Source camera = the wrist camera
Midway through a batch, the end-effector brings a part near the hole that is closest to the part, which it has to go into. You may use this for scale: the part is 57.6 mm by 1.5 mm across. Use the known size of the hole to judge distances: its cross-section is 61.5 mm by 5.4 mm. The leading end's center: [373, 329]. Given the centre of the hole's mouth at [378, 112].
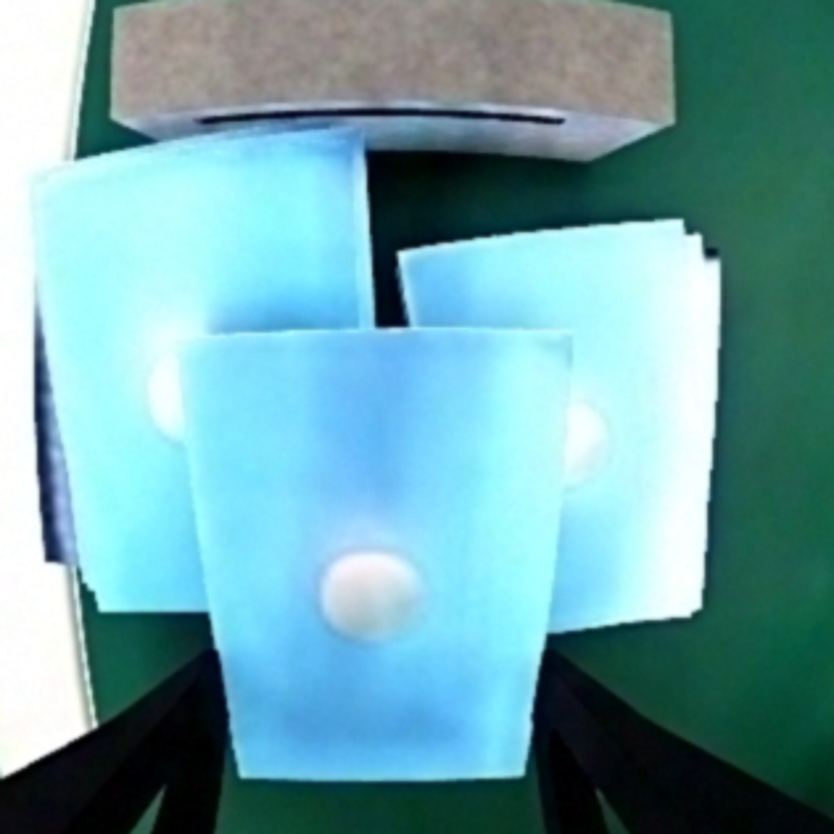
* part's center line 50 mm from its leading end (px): [379, 631]
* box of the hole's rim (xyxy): [190, 118, 567, 125]
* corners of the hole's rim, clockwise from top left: [190, 118], [567, 119], [559, 125], [199, 124]
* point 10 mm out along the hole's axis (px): [378, 169]
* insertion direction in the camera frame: [0.00, -0.92, -0.38]
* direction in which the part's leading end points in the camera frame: [-0.02, -0.91, -0.41]
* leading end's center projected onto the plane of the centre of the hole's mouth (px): [373, 84]
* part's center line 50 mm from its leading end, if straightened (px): [372, 637]
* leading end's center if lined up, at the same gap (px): [378, 318]
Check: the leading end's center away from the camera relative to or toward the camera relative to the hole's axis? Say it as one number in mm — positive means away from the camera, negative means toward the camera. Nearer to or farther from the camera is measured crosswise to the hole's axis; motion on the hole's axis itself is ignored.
-18
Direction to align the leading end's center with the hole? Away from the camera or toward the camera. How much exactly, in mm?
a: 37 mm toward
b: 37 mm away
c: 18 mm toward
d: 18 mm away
d
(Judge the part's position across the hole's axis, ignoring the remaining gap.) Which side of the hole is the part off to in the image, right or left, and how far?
Left, 1 mm
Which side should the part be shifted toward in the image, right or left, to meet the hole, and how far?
Right, 1 mm
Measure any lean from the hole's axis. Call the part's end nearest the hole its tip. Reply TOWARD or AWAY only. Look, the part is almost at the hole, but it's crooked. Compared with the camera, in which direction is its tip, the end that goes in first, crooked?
TOWARD
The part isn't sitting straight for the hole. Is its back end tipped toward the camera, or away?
Away
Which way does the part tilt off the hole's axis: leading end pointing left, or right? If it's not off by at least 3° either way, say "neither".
neither
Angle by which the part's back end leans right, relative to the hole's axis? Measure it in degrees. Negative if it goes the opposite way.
1
